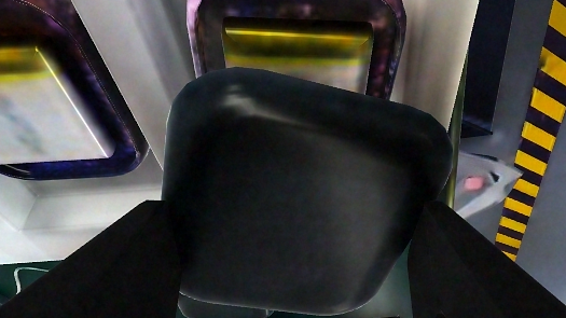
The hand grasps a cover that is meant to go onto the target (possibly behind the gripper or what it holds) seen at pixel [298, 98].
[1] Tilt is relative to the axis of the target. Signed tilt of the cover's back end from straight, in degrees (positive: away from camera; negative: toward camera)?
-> -9.0°
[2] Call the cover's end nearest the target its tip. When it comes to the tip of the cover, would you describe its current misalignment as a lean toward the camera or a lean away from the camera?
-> Away
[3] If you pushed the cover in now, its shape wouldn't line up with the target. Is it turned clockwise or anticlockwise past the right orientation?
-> It's turned clockwise past it.
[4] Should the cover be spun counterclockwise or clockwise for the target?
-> Counterclockwise
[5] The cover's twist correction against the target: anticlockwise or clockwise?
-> The twist correction is anticlockwise.
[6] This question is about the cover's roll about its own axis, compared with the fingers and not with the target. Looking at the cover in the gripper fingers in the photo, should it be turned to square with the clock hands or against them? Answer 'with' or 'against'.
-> against
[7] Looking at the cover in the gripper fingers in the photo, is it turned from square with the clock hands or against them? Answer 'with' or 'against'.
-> with
